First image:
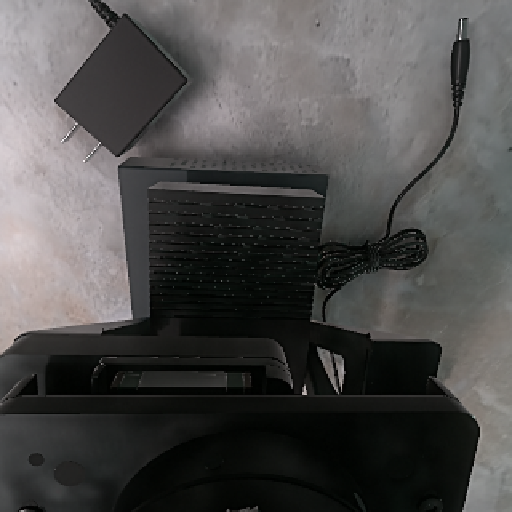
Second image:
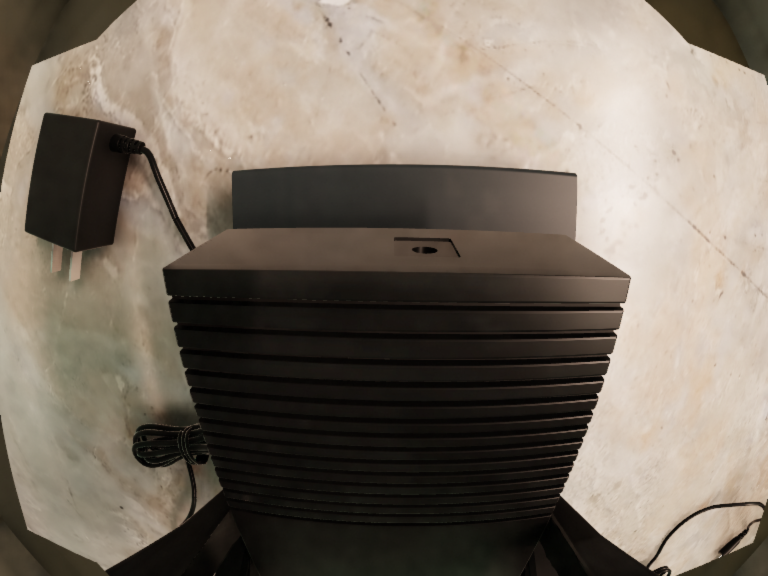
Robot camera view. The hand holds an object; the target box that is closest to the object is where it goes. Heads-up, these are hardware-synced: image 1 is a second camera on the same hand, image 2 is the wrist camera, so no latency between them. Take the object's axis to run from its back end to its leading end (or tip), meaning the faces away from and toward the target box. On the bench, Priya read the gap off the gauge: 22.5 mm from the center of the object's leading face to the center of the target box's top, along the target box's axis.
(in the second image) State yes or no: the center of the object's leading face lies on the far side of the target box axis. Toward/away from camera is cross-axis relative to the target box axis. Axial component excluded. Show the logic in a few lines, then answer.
The second image: leading end at (390, 486), target box at (404, 426)
The first image: leading end at (229, 327), target box at (222, 310)
Let g be the gap along the axis, d the offset away from the second image's camera, and s the offset to the right in the second image
s ≈ -4.3 mm
In the second image it looks 16.9 mm out along the axis: 0.53 g + 0.85 d + 0.03 s = 16.9
In the first image it looks 7.9 mm out along the axis: 0.58 g - 0.82 d + 0.04 s = 7.9
Solving: g = 22.5 mm, d = 6.0 mm
Answer: Yes
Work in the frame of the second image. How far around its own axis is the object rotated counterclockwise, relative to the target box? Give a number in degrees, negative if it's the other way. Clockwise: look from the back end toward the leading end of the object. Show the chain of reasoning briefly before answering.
Across its leading end, its midline runs from (271, 478) to (509, 482)
Matched to the target box, that would run from (272, 479) to (510, 481)
So it's rolled about 1° clockwise
Answer: -1
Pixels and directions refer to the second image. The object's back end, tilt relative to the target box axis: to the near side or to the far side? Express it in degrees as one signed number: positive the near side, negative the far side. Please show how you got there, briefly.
If it were straight, the object would be seen about 41° from end-on
It's seen about 50° from end-on
Its back end leans 50 - 41 = 9° to the far side, so its leading end points to the near side
Answer: -9
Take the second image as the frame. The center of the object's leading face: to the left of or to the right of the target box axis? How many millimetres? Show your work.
Leading end at (390, 486), target box at (404, 426)
Gap along the axis ≈ 22.5 mm
Pushed straight on, it lands at (391, 441)
Its miss has a component of 13.4 px left
Scale that way ≈ 3.13 px/mm
Offset = 13.4 / 3.13 = 4.3 mm
Answer: Left, 4.3 mm
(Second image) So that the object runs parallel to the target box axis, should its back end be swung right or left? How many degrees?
Right, 1°
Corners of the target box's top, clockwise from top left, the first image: (116, 165), (330, 175), (296, 411), (140, 412)
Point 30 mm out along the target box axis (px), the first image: (221, 346)
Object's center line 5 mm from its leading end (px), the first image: (230, 332)
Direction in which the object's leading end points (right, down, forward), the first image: [-0.08, -0.26, 0.96]
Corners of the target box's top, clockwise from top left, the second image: (229, 169), (578, 172), (514, 566), (282, 567)
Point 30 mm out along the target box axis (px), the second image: (407, 487)
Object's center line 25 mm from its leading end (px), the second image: (389, 563)
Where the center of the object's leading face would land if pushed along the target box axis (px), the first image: (230, 301)
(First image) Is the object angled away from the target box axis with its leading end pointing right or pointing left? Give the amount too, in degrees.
Left, 1°
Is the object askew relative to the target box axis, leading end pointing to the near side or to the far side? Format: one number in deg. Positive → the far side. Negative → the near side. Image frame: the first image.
9
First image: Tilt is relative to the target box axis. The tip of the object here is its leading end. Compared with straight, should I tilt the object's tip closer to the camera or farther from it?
Closer to the camera.
